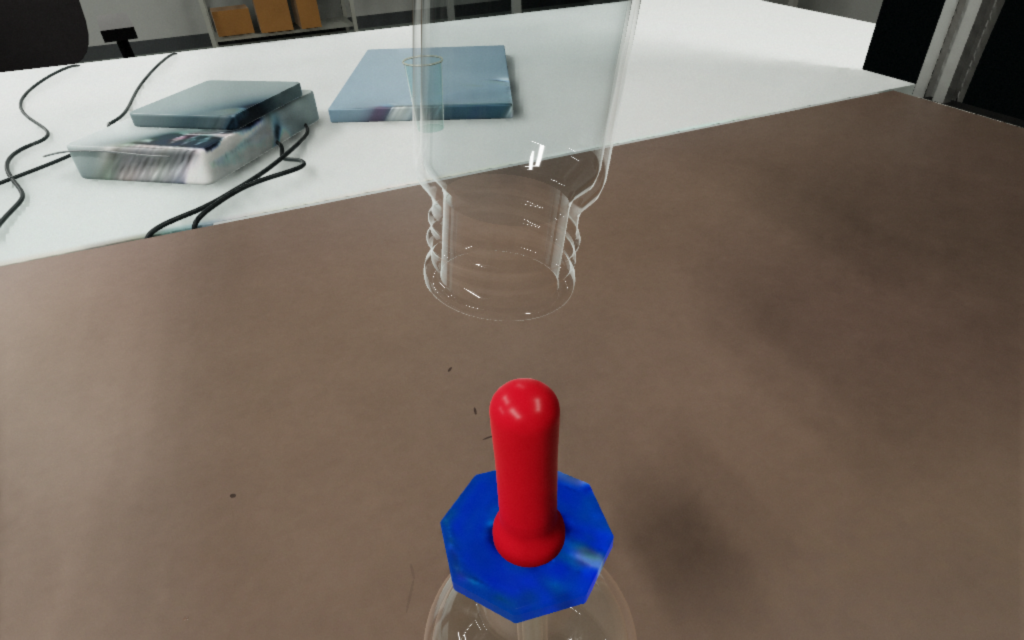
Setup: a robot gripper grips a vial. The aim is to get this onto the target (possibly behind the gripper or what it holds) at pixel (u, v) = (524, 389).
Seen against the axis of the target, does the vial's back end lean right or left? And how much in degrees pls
right, 8°

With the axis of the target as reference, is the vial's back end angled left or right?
right

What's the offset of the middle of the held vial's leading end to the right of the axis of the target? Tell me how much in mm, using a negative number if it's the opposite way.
-3

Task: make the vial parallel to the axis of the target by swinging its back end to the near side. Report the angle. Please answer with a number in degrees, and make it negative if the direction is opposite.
2

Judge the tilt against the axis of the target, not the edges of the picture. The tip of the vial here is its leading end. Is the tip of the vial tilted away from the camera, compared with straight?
No

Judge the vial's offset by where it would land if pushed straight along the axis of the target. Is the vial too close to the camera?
No.

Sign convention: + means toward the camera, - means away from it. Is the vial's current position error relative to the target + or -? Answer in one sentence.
The error is -.

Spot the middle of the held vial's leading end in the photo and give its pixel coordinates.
[499, 281]

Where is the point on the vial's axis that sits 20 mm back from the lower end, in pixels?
[511, 156]

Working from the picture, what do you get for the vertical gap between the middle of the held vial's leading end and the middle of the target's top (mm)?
21 mm

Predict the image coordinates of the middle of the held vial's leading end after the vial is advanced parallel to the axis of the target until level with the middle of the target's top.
[505, 382]

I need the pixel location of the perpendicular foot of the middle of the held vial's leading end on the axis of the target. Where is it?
[520, 287]
